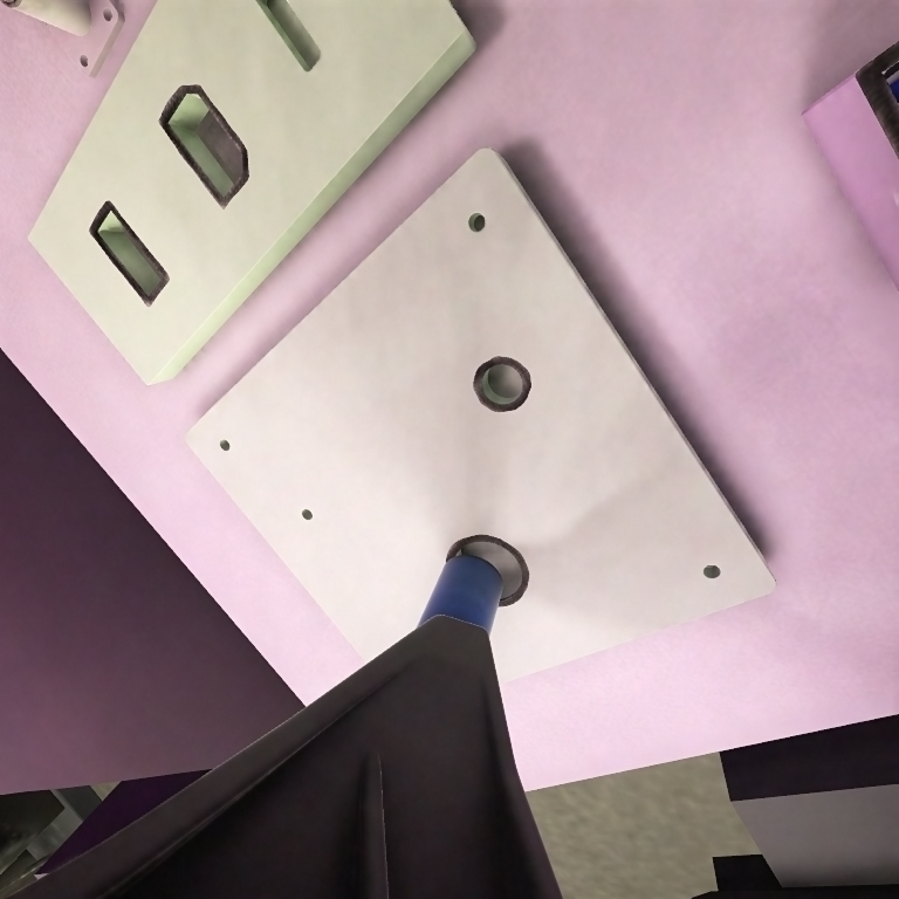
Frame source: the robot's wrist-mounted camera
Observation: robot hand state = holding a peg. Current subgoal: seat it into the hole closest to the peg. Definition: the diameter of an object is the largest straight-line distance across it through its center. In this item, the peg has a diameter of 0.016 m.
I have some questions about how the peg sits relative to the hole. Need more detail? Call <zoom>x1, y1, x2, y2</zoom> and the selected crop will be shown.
<zoom>430, 510, 580, 660</zoom>
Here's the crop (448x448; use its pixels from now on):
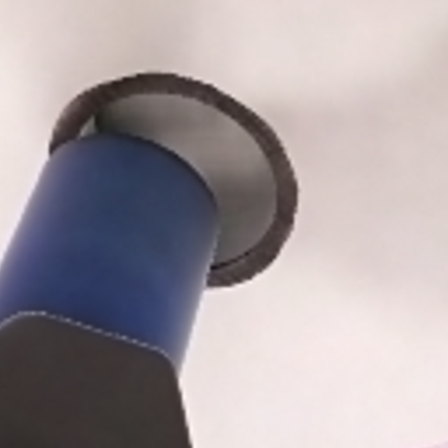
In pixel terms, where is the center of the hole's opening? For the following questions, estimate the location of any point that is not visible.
[171, 184]
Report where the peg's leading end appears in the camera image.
[128, 204]
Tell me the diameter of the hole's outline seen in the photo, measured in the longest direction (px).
213
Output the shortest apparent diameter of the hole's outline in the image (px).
168
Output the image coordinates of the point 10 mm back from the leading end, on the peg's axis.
[98, 288]
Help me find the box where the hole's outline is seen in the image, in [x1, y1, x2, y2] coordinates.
[71, 93, 276, 271]
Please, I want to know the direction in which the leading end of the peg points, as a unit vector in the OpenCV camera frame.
[0.28, -0.43, 0.86]
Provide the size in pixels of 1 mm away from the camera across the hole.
9.4
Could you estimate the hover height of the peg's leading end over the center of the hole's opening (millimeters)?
3
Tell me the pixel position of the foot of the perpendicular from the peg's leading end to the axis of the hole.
[164, 203]
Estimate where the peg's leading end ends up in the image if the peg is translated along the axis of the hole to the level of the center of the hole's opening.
[136, 186]
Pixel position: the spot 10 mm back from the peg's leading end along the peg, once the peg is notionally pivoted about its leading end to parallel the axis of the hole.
[97, 279]
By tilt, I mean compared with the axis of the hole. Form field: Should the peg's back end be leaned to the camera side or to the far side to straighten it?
The back end should be leaned 4.7° to the camera side.
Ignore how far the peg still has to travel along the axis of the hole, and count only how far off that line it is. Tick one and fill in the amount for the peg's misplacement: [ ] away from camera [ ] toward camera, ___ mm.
Away from camera, 2 mm
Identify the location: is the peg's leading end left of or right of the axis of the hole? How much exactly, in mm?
3 mm left
